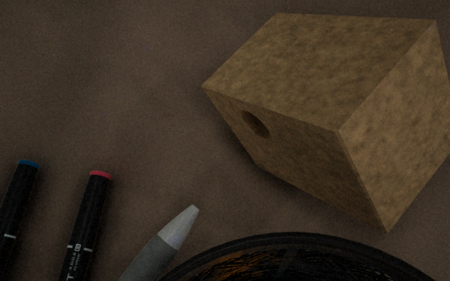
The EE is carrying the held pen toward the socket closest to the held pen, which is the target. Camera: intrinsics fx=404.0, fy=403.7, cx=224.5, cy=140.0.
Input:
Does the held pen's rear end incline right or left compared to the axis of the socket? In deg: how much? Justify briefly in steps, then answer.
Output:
Leading end at (195, 206)
20 mm back along its center line: (159, 252)
If it were straight, that would be at (156, 249)
The difference has a component of 4.4 px right
At about 2.88 px/mm, that's 4.4 / 2.88 = 1.5 mm
Its rear end leans asin(1.5 / 20) = 4° that way, so its leading end points left
=> 4° right
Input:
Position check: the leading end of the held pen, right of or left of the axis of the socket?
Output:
Right
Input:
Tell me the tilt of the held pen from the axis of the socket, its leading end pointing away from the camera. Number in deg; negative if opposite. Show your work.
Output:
If it were straight, the held pen would be seen about 86° from end-on
It's seen about 90° from end-on
Its rear end leans 90 - 86 = 4° away from the camera, so its leading end points toward the camera
=> -4
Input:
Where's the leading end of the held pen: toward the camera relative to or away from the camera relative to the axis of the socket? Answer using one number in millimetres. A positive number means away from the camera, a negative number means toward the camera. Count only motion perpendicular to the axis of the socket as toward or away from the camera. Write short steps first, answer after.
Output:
Leading end at (195, 206), socket at (255, 124)
Gap along the axis ≈ 35.1 mm
Pushed straight in, it lands at (260, 138)
Its miss has a component of 6.8 px away from the camera
Scale that way ≈ 0.82 px/mm
Offset = 6.8 / 0.82 = 8.3 mm
=> 8.3
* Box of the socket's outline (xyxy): [240, 110, 270, 138]
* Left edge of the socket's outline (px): (240, 111)
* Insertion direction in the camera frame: [0.67, -0.70, 0.23]
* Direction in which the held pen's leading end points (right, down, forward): [0.62, -0.76, 0.16]
